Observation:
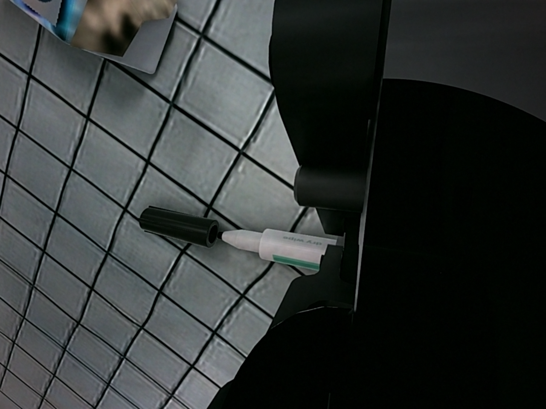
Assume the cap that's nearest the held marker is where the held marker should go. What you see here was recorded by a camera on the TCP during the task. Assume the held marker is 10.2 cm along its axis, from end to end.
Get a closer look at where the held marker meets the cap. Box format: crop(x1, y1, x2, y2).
crop(190, 190, 290, 290)
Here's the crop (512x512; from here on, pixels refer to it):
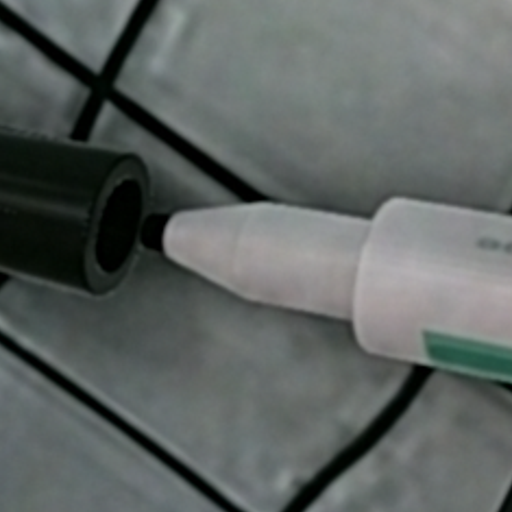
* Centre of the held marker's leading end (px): (150, 230)
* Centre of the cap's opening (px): (119, 225)
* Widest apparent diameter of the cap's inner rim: 96 px
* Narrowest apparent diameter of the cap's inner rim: 37 px
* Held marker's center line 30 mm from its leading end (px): (409, 279)
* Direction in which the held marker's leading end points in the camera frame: [-0.93, -0.12, 0.36]
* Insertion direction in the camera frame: [-0.96, -0.19, 0.20]
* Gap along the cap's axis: 3.6 mm
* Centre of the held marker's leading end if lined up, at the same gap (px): (150, 232)
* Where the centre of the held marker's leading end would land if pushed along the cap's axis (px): (119, 223)
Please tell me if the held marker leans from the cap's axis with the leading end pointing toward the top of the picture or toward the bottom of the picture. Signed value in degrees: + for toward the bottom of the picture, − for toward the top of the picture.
2
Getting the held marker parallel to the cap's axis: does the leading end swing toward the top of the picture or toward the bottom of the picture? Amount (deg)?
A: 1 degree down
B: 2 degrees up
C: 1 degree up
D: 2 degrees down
B
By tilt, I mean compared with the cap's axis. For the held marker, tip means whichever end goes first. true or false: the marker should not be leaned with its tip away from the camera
true
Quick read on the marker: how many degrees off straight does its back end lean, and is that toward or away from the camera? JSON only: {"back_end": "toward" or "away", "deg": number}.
{"back_end": "toward", "deg": 10}
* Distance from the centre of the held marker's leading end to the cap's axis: 0.3 mm
